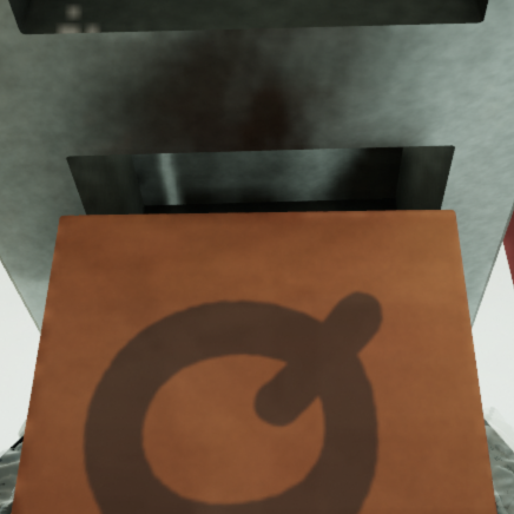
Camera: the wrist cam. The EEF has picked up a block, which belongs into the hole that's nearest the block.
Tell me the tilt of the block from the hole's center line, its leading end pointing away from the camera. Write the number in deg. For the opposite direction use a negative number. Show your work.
Leading end at (266, 288)
30 mm back along its center line: (265, 497)
If it were straight, that would be at (268, 490)
The difference has a component of 8.5 px further from the camera
At about 2.4 px/mm, that's 8.5 / 2.4 = 3.5 mm
Its rear end leans asin(3.5 / 30) = 7° that way, so its leading end points nearer to the camera
Answer: -7
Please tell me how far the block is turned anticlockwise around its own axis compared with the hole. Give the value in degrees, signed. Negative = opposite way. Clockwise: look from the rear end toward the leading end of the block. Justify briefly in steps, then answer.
Across its leading end, its midline runs from (102, 292) to (430, 285)
Matched to the hole, that would run from (101, 291) to (430, 286)
So it's rolled about 1° anticlockwise
Answer: 1
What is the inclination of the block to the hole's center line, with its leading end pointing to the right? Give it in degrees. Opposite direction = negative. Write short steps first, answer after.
Leading end at (266, 288)
30 mm back along its center line: (265, 497)
If it were straight, that would be at (268, 490)
The difference has a component of 3.3 px to the left
At about 7.65 px/mm, that's 3.3 / 7.65 = 0.4 mm
Its rear end leans asin(0.4 / 30) = 1° that way, so its leading end points to the right
Answer: 1
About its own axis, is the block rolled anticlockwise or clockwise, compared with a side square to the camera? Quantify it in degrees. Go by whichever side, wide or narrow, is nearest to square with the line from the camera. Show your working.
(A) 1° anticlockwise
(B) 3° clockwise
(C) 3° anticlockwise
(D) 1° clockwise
Across its leading end, its midline runs from (102, 292) to (430, 285)
Square to the camera, that would run from (100, 289) to (429, 288)
So it's rolled about 3° anticlockwise
Answer: C
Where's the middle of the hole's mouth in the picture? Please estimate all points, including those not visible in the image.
(267, 255)
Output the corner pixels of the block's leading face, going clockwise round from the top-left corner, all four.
(58, 213), (455, 205), (413, 342), (133, 348)
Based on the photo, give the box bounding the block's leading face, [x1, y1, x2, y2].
[58, 205, 455, 348]
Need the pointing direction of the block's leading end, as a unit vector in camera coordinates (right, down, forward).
[-0.02, -0.85, 0.53]
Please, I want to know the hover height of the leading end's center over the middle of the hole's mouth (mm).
6.2
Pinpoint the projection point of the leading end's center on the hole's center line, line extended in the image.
(268, 290)
